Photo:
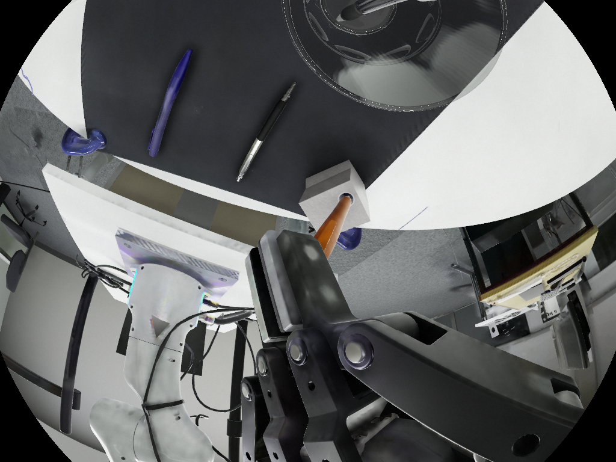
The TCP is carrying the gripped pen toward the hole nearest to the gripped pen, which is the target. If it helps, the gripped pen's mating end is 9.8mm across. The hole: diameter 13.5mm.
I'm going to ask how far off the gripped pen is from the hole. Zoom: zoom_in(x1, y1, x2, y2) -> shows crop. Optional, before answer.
zoom_in(320, 160, 420, 260)
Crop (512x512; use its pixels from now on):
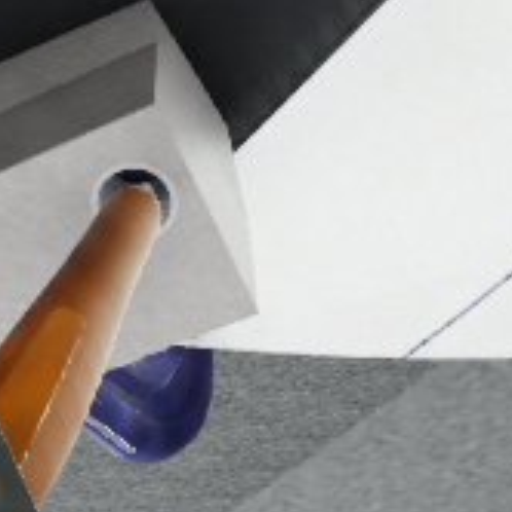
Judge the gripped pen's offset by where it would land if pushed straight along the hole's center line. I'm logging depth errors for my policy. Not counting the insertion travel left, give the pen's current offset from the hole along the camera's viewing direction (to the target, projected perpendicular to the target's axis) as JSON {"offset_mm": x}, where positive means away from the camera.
{"offset_mm": -3.7}
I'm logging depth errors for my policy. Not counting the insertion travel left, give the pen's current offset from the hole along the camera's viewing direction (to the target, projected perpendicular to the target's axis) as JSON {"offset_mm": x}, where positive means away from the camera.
{"offset_mm": -3.7}
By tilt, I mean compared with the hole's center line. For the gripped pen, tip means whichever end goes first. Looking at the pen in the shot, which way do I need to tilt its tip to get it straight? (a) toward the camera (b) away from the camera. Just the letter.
a
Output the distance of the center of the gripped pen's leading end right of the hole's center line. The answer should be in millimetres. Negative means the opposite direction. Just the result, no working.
2.0
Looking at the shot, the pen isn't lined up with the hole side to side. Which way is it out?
Right
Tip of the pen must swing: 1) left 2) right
1
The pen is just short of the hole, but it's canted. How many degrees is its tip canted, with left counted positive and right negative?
-7°
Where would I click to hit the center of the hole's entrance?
[134, 203]
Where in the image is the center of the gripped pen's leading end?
[146, 190]
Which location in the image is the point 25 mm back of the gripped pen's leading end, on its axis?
[125, 227]
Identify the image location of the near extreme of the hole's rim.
[136, 168]
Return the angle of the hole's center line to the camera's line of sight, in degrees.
25
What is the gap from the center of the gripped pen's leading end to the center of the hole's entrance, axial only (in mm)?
2.1
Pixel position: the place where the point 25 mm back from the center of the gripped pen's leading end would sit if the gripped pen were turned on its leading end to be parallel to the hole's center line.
[142, 254]
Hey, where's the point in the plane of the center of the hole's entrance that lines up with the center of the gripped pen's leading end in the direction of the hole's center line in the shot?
[146, 185]
